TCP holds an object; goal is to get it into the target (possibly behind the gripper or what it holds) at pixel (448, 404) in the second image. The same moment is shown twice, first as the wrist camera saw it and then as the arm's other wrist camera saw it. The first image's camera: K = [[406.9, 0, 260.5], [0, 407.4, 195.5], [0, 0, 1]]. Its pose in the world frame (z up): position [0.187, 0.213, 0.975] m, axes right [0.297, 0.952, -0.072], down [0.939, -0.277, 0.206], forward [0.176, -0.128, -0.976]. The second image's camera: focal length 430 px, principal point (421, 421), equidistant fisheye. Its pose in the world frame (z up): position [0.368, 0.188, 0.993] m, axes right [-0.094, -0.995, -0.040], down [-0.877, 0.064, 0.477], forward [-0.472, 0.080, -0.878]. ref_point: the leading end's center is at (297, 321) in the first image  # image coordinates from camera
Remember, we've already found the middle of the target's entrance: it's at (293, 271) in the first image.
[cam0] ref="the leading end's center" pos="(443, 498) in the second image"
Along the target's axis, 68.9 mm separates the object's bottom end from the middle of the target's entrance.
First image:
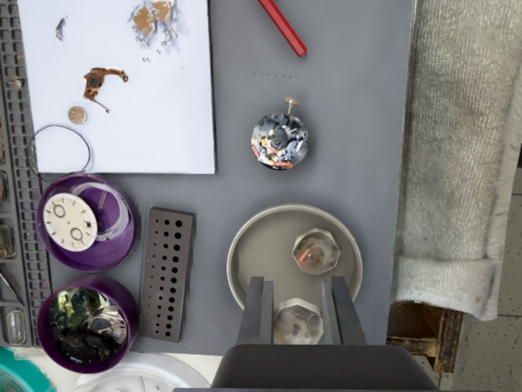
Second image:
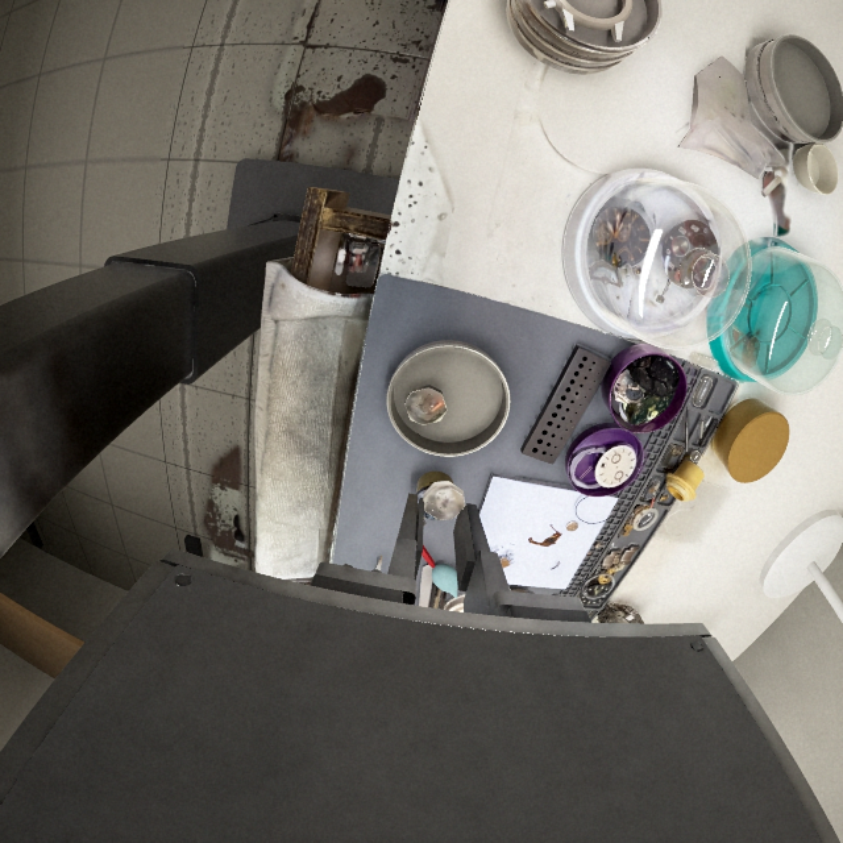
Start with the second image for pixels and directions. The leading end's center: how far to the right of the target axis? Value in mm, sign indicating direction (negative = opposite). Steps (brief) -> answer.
Leading end at (443, 498), target at (448, 404)
Gap along the axis ≈ 68.9 mm
Pushed straight in, it lands at (443, 421)
Its miss has a component of 5.5 px to the left
Scale that way ≈ 1.8 px/mm
Offset = 5.5 / 1.8 = 3.1 mm
=> -3.1
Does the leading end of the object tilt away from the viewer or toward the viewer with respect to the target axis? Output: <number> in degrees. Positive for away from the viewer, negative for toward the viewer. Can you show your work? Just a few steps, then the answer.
Leading end at (443, 498)
10 mm back along its center line: (443, 512)
If it were straight, that would be at (443, 513)
The difference has a component of 1.4 px toward the viewer
At about 1.86 px/mm, that's 1.4 / 1.86 = 0.8 mm
Its rear end leans asin(0.8 / 10) = 5° that way, so its leading end points away from the viewer
=> 5
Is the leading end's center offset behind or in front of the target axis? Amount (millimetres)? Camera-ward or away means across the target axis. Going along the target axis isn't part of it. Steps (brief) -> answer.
The second image: leading end at (443, 498), target at (448, 404)
The first image: leading end at (297, 321), target at (293, 271)
Let g be the gap along the axis, d the offset away from the second image's camera, and s the offset to the right in the second image
s ≈ -3.1 mm
In the second image it looks 39.4 mm out along the axis: 0.44 g + 0.9 d + 0.01 s = 39.4
In the first image it looks 16.5 mm out along the axis: 0.38 g - 0.9 d + 0.2 s = 16.5
Solving: g = 69.0 mm, d = 10.1 mm
=> Behind, 10.1 mm
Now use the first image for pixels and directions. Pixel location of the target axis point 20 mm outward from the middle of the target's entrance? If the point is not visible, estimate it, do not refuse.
(294, 288)
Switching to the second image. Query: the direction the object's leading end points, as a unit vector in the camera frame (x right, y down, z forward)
[0.04, -0.41, 0.91]
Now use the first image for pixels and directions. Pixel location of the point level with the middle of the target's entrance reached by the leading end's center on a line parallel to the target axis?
(295, 251)
